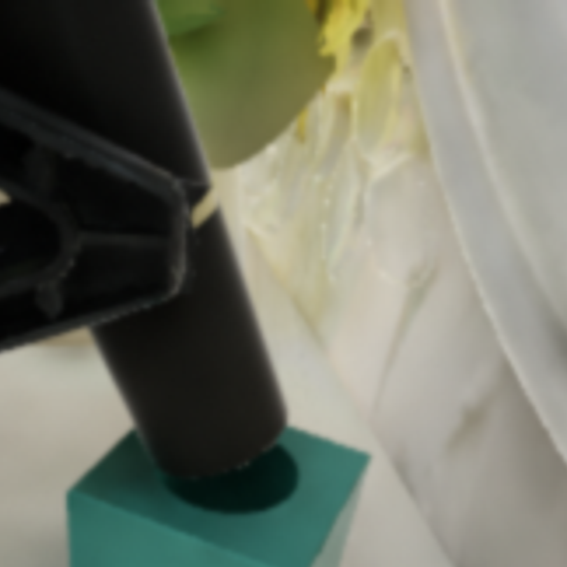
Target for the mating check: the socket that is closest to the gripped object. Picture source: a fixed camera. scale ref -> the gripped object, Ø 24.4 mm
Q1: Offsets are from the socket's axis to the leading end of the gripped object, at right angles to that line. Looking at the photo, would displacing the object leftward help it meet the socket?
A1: No
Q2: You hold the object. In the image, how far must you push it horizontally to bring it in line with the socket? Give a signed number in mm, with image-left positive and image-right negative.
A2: -2 mm
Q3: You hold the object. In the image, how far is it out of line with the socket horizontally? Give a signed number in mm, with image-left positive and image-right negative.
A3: +2 mm
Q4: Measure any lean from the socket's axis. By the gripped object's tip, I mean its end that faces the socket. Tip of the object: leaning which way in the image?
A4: Right
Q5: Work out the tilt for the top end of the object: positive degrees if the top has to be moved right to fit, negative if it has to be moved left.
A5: +26°
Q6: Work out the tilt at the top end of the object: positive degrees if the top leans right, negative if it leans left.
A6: -26°
